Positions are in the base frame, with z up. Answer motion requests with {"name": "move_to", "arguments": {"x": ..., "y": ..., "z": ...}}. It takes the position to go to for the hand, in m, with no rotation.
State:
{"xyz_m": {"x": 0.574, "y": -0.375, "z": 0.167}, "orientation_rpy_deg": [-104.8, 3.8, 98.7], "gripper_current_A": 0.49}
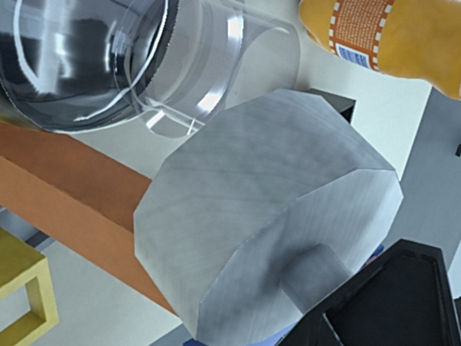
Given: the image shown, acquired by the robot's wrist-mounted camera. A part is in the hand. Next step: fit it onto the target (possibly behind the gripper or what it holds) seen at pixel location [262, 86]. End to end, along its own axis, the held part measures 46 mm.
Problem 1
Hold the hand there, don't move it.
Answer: {"name": "move_to", "arguments": {"x": 0.574, "y": -0.375, "z": 0.167}}

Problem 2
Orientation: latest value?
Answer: [-104.8, 3.8, 98.7]
